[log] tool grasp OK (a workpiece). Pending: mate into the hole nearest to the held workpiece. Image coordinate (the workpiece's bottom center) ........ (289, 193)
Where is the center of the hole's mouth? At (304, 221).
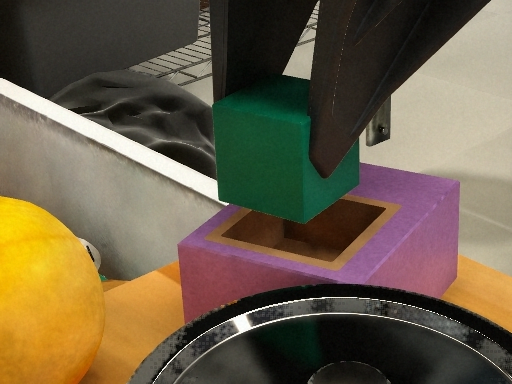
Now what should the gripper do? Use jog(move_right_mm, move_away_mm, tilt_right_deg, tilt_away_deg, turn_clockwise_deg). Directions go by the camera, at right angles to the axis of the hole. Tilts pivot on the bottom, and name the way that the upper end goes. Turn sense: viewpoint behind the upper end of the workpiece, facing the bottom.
jog(3.9, -2.3, 0, -1, -5)
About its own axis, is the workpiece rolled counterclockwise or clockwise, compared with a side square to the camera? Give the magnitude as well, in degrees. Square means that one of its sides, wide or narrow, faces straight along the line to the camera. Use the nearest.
35 deg clockwise
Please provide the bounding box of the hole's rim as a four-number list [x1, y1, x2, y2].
[219, 186, 387, 262]
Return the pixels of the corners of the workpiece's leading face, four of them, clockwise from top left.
(217, 201), (276, 164), (360, 185), (304, 225)
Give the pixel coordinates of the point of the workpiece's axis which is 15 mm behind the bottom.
(287, 143)
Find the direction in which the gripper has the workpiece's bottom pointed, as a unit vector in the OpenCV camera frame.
[0.05, 0.90, 0.43]
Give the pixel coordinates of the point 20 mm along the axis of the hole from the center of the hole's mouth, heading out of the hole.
(302, 157)
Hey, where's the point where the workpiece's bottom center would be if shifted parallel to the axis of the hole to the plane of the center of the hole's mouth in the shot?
(290, 218)
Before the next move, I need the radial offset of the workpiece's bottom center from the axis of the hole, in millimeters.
5
